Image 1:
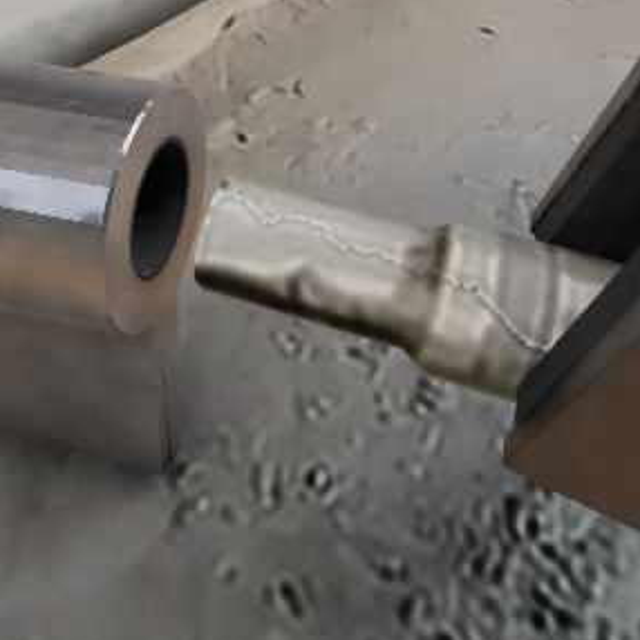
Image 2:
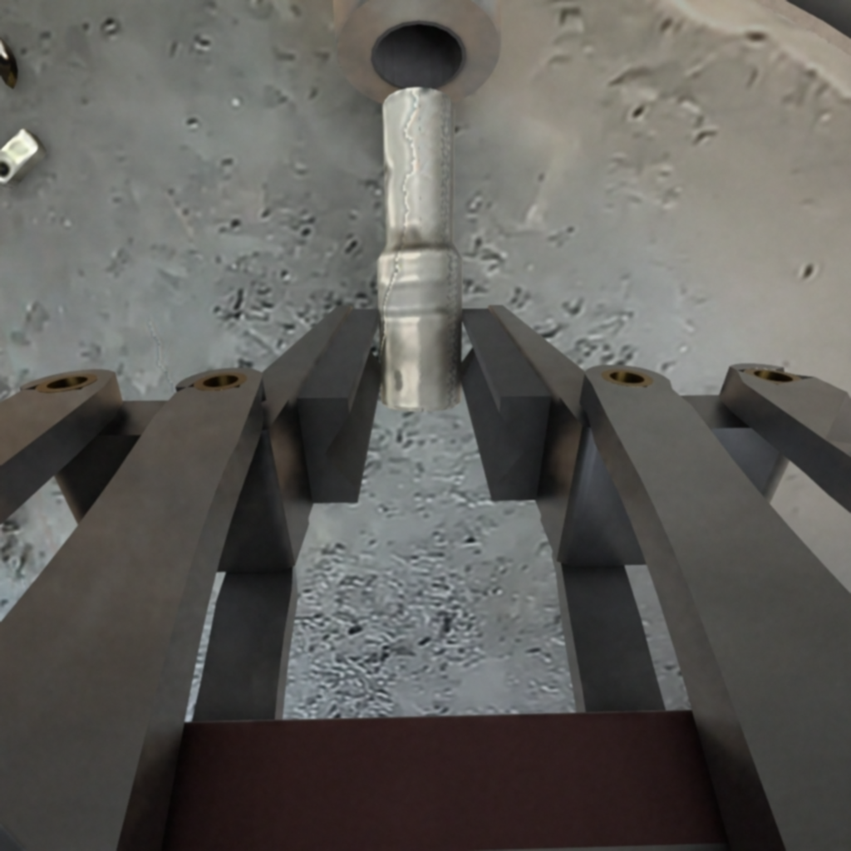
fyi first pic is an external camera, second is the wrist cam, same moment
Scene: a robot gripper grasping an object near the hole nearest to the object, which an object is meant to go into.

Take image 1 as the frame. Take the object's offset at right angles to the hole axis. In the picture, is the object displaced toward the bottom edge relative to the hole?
Yes

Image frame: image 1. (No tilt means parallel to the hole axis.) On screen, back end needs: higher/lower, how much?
Higher, 5°

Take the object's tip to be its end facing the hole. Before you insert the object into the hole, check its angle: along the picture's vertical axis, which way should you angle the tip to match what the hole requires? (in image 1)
Down

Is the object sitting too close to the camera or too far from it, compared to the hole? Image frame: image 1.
Too far

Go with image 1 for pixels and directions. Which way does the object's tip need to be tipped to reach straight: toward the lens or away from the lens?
Away from the lens, by 5°.
